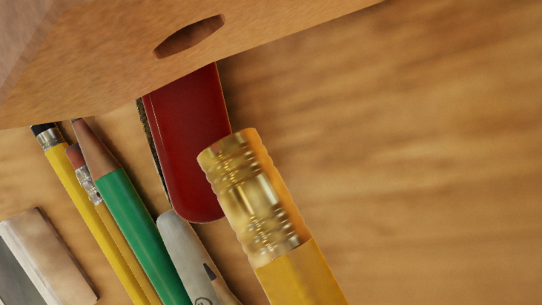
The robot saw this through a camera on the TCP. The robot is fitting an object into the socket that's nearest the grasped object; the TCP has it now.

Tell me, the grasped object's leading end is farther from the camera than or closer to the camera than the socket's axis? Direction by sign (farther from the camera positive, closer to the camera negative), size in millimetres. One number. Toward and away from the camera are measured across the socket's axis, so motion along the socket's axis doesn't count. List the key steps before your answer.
Leading end at (225,143), socket at (189,37)
Gap along the axis ≈ 10.9 mm
Pushed straight in, it lands at (177,55)
Its miss has a component of 10.4 px farther from the camera
Scale that way ≈ 2.23 px/mm
Offset = 10.4 / 2.23 = 4.7 mm
Answer: 4.7

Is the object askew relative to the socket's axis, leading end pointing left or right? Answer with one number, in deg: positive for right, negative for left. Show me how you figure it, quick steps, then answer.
Leading end at (225,143)
10 mm back along its center line: (268,224)
If it were straight, that would be at (269,222)
The difference has a component of 1.5 px left
At about 9.15 px/mm, that's 1.5 / 9.15 = 0.2 mm
Its rear end leans asin(0.2 / 10) = 1° that way, so its leading end points right
Answer: 1

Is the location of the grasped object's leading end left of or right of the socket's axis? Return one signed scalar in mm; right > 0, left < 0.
-2.1

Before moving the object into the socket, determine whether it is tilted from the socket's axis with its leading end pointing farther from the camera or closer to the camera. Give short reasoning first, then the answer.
Leading end at (225,143)
10 mm back along its center line: (268,224)
If it were straight, that would be at (269,222)
The difference has a component of 3.0 px closer to the camera
At about 1.6 px/mm, that's 3.0 / 1.6 = 1.9 mm
Its rear end leans asin(1.9 / 10) = 11° that way, so its leading end points farther from the camera
Answer: farther
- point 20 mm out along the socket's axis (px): (285,212)
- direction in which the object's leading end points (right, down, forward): [-0.47, -0.87, 0.12]
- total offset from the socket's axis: 5.1 mm
